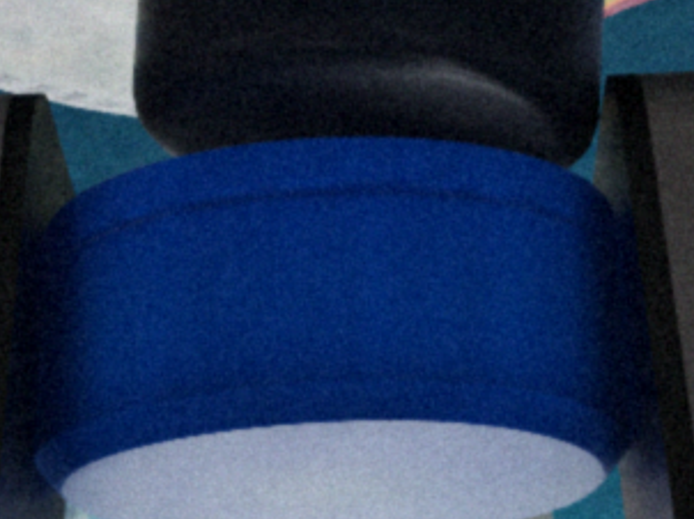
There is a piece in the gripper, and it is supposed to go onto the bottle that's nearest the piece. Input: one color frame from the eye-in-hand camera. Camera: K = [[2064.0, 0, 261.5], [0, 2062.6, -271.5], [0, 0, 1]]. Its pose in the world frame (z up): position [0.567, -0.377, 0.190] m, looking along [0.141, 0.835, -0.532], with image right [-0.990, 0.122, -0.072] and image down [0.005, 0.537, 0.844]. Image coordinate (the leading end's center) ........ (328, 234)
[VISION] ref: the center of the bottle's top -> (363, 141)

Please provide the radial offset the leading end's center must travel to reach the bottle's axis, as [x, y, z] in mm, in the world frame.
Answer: [-2.4, -5.9, 0.0]

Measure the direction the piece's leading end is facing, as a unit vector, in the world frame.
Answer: [0.09, 0.00, -1.00]

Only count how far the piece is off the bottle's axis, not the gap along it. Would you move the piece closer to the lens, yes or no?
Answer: Yes

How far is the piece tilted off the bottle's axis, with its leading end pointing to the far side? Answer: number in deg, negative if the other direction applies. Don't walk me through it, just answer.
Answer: +1

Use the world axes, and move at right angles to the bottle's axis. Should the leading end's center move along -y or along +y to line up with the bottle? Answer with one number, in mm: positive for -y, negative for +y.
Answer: +5.9

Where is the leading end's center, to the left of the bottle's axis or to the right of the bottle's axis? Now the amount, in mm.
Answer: 1.8 mm left

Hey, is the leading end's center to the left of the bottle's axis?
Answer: Yes

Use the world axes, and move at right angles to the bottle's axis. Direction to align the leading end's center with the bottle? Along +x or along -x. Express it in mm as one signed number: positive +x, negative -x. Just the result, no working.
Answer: -2.4
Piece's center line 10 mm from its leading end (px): (335, 401)
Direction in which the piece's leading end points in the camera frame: [-0.02, -0.84, 0.55]
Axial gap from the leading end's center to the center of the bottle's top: 3.7 mm
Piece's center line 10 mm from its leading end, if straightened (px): (319, 401)
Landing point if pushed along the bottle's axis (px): (332, 176)
